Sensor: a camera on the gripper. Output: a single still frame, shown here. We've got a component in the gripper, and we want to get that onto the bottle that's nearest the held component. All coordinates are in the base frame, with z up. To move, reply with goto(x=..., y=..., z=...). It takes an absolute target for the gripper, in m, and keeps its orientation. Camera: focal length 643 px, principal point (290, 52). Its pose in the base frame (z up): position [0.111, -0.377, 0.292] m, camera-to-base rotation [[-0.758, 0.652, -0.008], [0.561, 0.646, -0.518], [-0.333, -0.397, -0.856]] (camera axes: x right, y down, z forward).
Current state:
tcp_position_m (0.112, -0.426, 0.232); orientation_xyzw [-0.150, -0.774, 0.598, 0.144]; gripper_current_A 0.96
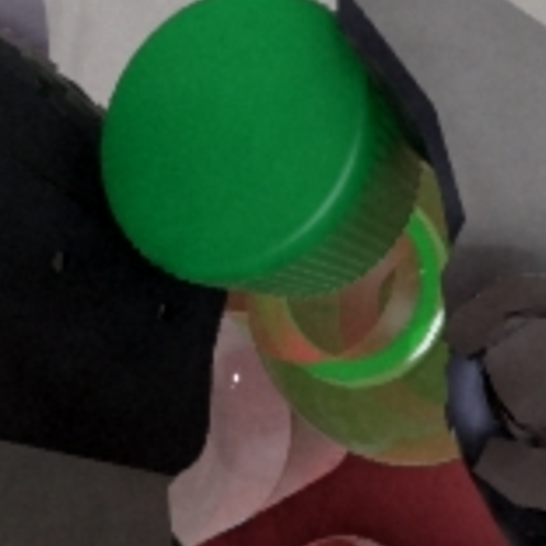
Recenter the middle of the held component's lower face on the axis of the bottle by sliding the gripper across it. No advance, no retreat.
goto(x=0.121, y=-0.420, z=0.232)

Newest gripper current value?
0.96 A
